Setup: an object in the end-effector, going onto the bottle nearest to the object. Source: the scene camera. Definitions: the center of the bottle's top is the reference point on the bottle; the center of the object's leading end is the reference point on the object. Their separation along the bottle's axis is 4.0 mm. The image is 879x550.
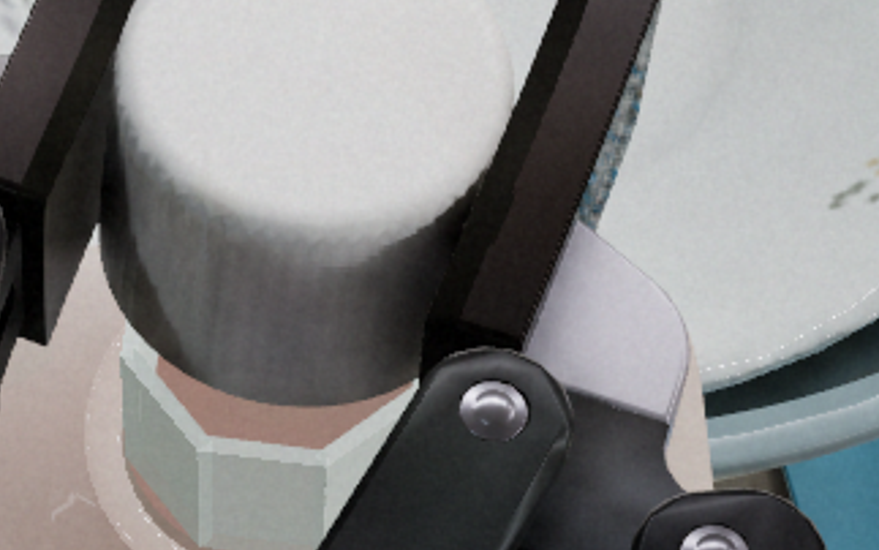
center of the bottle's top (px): [284, 316]
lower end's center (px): [296, 242]
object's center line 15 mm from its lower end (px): [309, 135]
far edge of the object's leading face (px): [298, 79]
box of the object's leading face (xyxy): [98, 80, 496, 410]
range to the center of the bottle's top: 43.2 cm
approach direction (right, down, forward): [0.06, 0.41, 0.91]
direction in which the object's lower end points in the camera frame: [0.00, 0.54, 0.84]
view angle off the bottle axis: 24 deg
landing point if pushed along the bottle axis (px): [296, 263]
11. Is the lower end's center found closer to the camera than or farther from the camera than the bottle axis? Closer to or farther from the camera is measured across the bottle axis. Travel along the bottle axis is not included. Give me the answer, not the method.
farther
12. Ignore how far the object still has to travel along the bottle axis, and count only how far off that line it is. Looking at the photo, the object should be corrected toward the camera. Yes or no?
Yes
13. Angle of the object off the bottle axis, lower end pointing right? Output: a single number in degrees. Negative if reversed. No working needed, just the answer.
-3
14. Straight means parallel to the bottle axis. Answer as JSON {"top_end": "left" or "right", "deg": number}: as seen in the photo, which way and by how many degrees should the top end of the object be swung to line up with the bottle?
{"top_end": "left", "deg": 3}
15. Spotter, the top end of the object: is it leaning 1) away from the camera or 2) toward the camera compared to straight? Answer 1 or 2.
1
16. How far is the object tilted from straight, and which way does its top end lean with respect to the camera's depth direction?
9 degrees, top end away from the camera
